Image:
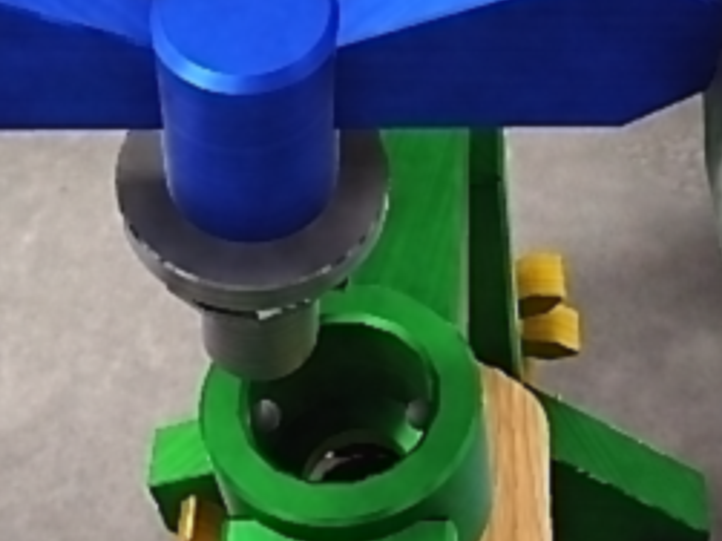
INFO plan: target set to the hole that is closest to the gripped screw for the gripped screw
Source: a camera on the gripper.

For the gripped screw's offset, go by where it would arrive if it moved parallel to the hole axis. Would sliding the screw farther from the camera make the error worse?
Yes
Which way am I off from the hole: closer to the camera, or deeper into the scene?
Deeper into the scene.
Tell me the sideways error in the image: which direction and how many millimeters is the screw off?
Left, 6 mm
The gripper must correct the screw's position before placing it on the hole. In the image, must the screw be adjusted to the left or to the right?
To the right
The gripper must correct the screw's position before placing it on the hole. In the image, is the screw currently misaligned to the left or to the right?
To the left
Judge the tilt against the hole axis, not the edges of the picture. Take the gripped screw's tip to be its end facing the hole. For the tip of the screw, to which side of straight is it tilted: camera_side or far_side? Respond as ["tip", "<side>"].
["tip", "far_side"]
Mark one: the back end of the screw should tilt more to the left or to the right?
left
